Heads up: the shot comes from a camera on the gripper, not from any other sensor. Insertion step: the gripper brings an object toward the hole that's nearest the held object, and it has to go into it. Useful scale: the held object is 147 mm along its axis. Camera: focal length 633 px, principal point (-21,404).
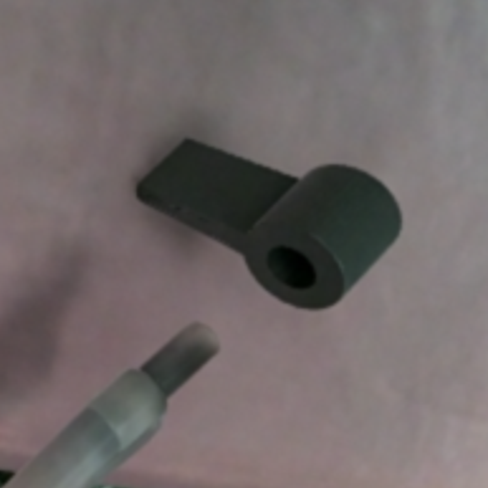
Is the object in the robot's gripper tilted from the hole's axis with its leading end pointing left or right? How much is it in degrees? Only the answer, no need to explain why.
Right, 2°
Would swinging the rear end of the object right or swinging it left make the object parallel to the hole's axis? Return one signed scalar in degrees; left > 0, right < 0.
-2
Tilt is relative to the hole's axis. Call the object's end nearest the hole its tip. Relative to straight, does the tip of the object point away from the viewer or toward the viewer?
toward
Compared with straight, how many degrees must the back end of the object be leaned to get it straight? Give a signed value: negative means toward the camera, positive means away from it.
-3°
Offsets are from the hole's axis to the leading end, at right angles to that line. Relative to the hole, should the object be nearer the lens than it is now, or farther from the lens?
Farther
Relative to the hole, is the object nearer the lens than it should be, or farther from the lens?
Nearer
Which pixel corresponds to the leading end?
(206,334)
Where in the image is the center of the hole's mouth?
(290,268)
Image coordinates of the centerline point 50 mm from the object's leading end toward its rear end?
(67,467)
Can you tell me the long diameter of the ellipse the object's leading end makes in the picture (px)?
41 px
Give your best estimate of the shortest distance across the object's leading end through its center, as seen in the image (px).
18 px
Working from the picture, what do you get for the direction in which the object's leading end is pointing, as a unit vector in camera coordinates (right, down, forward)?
[0.73, -0.67, 0.11]
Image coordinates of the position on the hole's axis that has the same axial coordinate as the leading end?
(212,348)
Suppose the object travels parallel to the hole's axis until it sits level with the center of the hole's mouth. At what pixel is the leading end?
(285,252)
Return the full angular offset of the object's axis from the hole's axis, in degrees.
4°
